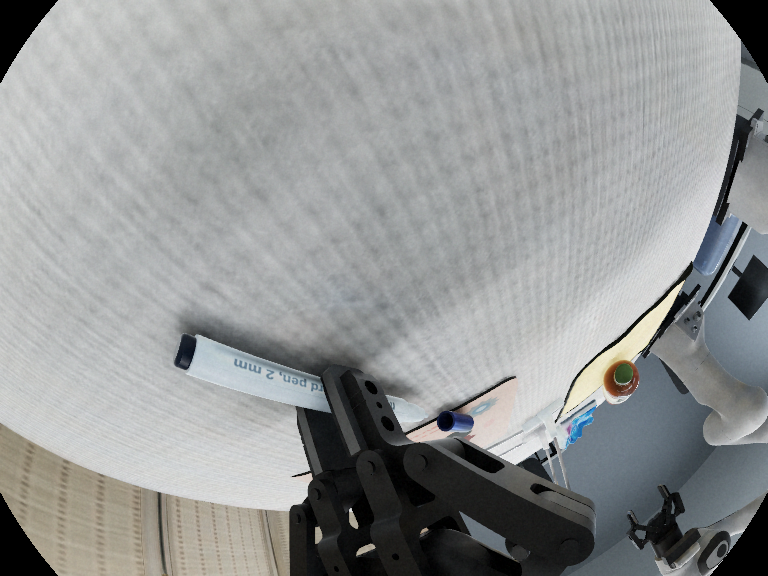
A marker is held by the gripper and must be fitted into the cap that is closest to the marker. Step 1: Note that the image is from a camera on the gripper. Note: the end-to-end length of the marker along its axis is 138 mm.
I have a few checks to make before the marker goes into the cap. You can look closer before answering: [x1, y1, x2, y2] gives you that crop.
[370, 360, 480, 470]
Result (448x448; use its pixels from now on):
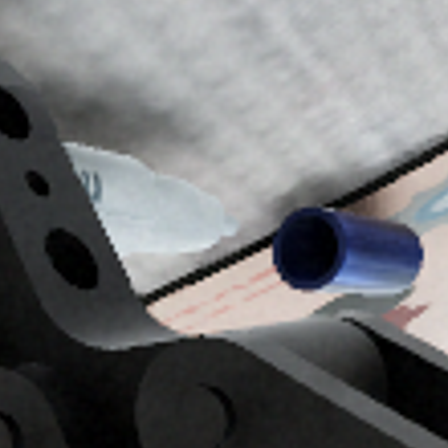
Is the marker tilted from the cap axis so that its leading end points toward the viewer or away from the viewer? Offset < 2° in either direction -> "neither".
neither
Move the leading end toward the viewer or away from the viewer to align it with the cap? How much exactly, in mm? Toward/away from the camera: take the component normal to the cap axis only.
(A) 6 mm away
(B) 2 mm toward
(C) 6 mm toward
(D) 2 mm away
A
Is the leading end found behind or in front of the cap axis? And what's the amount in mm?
In front, 6 mm
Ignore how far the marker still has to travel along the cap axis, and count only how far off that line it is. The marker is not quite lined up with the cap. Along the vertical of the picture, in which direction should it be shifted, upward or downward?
Downward
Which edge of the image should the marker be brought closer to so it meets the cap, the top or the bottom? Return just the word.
bottom
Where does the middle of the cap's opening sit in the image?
(308, 248)
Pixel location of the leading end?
(230, 225)
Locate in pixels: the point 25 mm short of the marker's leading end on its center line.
(123, 208)
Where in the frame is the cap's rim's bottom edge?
(302, 282)
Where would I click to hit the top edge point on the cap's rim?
(313, 215)
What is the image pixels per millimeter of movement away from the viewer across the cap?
5.1
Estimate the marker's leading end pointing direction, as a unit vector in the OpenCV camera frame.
[0.66, 0.41, 0.63]
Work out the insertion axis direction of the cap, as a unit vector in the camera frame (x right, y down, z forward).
[0.67, 0.41, 0.63]
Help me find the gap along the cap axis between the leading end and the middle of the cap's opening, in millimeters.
32 mm
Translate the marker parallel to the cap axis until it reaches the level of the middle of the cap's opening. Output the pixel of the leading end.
(338, 240)
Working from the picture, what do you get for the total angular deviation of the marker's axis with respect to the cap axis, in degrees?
1°
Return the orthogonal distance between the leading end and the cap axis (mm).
6 mm
